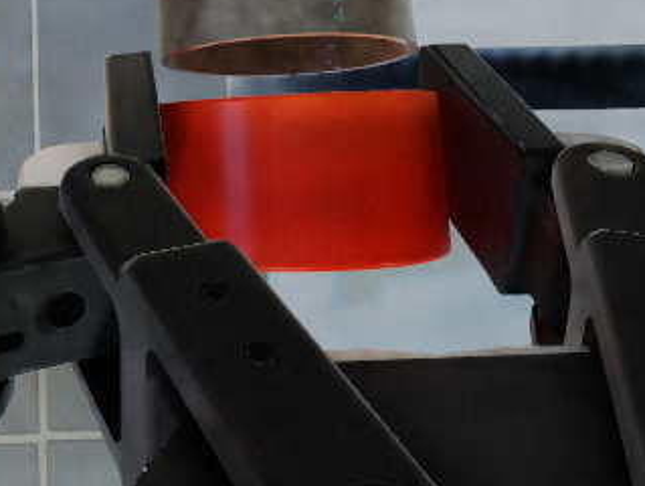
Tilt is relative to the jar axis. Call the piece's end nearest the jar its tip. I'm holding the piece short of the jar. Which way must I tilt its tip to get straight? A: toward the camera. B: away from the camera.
B
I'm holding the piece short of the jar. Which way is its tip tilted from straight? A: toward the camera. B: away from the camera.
A
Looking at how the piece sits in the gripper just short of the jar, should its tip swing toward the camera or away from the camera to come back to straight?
Its tip should swing 5° away from the camera.
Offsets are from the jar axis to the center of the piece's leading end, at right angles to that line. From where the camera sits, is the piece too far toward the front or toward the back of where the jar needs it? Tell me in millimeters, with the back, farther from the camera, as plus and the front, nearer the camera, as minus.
+5.9 mm
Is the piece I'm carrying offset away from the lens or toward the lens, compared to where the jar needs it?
It's offset away from the lens.
